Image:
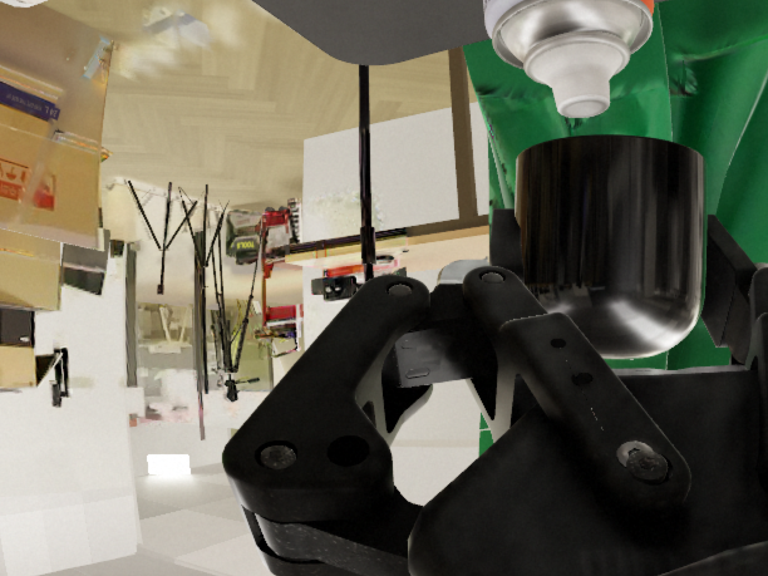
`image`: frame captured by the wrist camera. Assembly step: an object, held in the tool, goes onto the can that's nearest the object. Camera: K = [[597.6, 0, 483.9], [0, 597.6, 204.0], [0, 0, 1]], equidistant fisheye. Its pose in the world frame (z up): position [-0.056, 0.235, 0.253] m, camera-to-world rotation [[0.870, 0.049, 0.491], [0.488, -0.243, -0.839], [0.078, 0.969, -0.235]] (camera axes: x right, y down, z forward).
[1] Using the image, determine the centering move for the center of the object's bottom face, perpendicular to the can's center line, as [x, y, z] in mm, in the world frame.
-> [-3.2, -4.8, 0.0]
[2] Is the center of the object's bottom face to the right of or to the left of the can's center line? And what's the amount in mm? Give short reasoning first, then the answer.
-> Leading end at [611, 165], can at [584, 109]
Gap along the axis ≈ 18.2 mm
Pushed straight on, it lands at [602, 104]
Its miss has a component of 19.1 px right
Scale that way ≈ 3.44 px/mm
Offset = 19.1 / 3.44 = 5.6 mm
So: 5.6 mm right
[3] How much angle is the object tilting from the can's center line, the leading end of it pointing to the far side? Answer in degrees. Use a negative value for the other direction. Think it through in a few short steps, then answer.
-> If it were straight, the object would be seen about 74° from end-on
It's seen about 74° from end-on
Its rear end leans 74 - 74 = 0°
So: 0
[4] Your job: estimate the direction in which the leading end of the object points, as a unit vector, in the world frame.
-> [0.11, 0.10, -0.99]
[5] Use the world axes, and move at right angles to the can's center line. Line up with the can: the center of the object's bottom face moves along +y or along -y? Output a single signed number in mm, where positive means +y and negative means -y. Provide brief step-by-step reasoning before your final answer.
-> Move right ≈ -5.6 mm, along [0.74, 0.67, 0.00]
Move to the far side ≈ 1.4 mm, along [0.67, -0.74, 0.00]
y: -5.6 × 0.67 + 1.4 × -0.74 = -4.8 mm
So: -4.8
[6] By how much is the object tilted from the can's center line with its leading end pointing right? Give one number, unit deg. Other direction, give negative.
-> +8
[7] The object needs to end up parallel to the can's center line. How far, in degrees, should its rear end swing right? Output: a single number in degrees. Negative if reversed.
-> +8
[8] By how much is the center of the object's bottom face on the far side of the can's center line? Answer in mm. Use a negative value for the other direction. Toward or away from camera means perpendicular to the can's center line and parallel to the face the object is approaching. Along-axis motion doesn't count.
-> -1.4
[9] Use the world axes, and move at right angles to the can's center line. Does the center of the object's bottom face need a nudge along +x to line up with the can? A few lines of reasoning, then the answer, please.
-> Move right ≈ -5.6 mm, along [0.74, 0.67, 0.00]
Move to the far side ≈ 1.4 mm, along [0.67, -0.74, 0.00]
x: -5.6 × 0.74 + 1.4 × 0.67 = -3.2 mm
So: no
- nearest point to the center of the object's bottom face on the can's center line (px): [592, 168]
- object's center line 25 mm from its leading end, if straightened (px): [623, 253]
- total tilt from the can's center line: 8°
